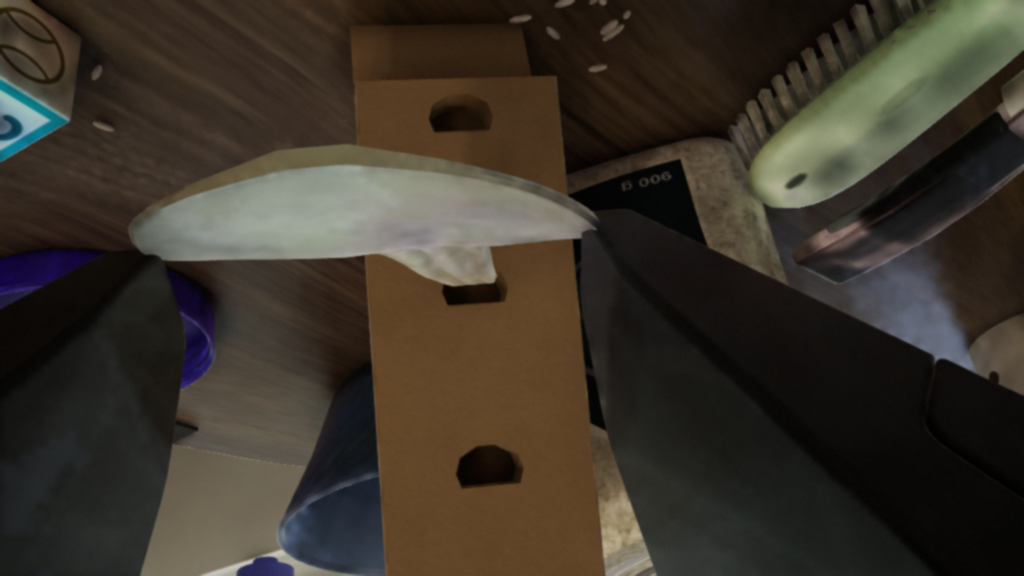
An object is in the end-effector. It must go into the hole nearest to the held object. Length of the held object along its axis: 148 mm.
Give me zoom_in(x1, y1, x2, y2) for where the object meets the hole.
zoom_in(410, 180, 580, 350)
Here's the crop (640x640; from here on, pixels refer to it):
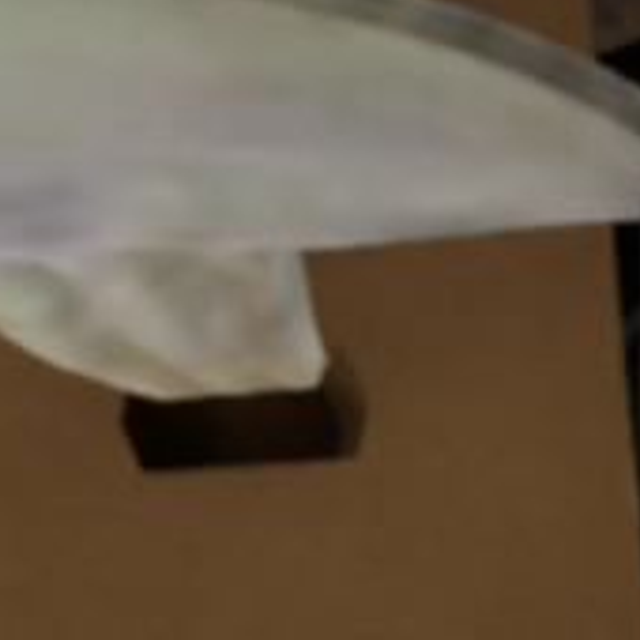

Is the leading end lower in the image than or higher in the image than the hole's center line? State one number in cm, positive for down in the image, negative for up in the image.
0.05

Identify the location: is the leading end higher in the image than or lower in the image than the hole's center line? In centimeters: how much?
Lower, 0.05 cm

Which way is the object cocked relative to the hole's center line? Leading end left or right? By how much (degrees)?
Right, 10°

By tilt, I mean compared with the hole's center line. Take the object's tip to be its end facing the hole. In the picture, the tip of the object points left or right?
right

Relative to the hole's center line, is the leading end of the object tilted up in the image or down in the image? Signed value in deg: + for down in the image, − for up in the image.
-7

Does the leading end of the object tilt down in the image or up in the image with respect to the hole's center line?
Up
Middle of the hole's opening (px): [243, 392]
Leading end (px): [239, 364]
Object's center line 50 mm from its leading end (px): [161, 310]
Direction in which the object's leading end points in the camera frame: [0.03, 0.04, 1.00]

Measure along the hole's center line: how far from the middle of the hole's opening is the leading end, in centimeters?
Hard to tell from nearly end-on: probably 0.00 to 2.20 cm. A side view would settle it.
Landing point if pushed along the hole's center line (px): [216, 399]
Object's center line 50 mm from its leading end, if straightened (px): [366, 170]
